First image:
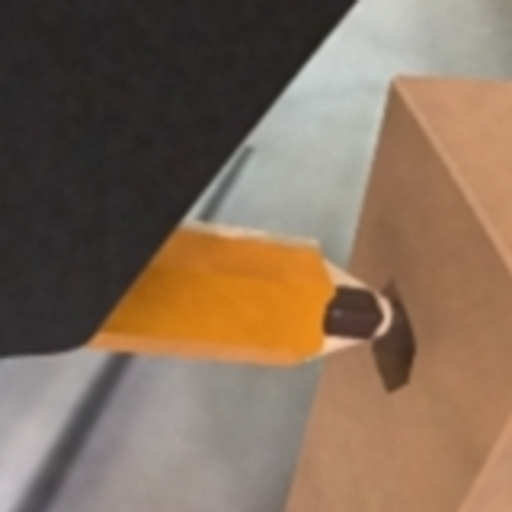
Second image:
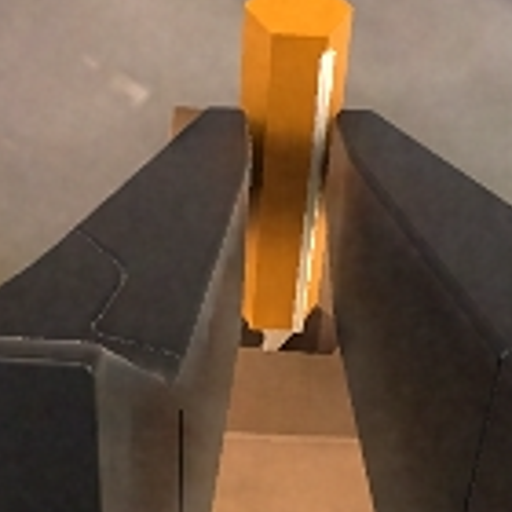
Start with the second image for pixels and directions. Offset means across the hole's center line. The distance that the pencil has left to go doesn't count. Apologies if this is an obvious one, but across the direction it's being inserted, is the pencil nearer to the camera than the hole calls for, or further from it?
nearer
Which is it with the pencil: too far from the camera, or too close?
Too close to the camera, 8.2 mm.
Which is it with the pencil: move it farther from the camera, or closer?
Move it farther from the camera, 8.2 mm.
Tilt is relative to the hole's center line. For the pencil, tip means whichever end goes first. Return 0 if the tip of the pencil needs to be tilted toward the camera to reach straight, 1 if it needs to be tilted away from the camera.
0
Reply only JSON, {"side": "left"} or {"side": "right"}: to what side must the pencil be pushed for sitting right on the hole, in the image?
{"side": "right"}
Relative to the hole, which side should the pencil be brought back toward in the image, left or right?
Right
